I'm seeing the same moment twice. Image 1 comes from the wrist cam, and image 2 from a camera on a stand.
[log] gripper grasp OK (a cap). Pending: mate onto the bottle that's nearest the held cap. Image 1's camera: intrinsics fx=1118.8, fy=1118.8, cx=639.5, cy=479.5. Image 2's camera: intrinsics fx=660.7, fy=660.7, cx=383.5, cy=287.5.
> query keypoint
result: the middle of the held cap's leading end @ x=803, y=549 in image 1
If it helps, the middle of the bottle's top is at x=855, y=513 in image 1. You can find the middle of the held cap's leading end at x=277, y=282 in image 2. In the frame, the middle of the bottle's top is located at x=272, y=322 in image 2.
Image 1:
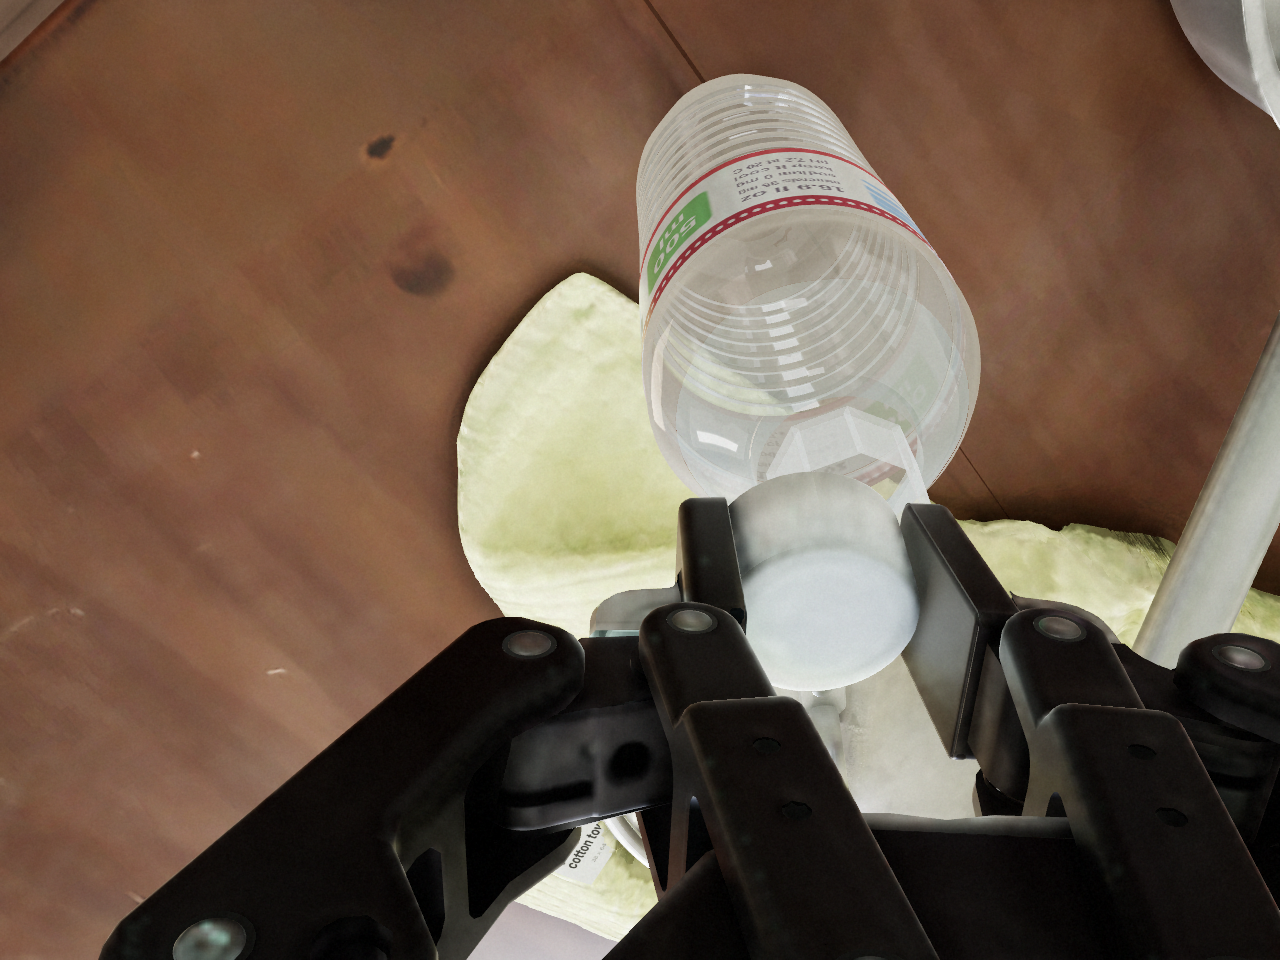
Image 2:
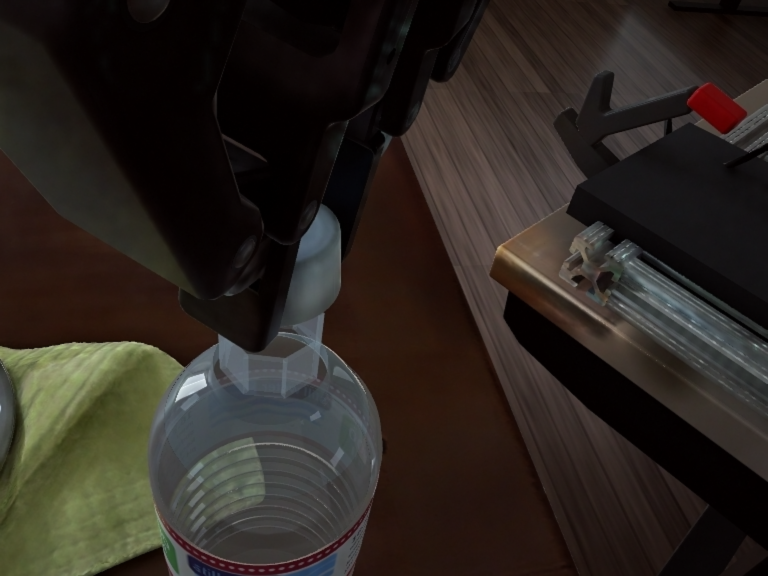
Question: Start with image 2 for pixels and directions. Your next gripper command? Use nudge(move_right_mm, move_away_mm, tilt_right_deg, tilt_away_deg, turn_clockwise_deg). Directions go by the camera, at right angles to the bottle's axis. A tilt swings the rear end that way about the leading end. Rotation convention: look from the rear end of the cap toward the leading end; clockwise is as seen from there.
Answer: nudge(-0.6, -9.2, 4, -2, 0)
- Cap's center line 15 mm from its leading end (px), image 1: x=817, y=615
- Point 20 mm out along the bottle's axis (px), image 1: x=880, y=590
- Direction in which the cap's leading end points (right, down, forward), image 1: [-0.01, -0.58, 0.81]
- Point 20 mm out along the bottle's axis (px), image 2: x=275, y=257
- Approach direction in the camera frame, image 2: [-0.14, 0.71, 0.69]
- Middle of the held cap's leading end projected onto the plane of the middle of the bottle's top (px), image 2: x=276, y=294
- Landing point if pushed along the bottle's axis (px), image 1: x=800, y=535
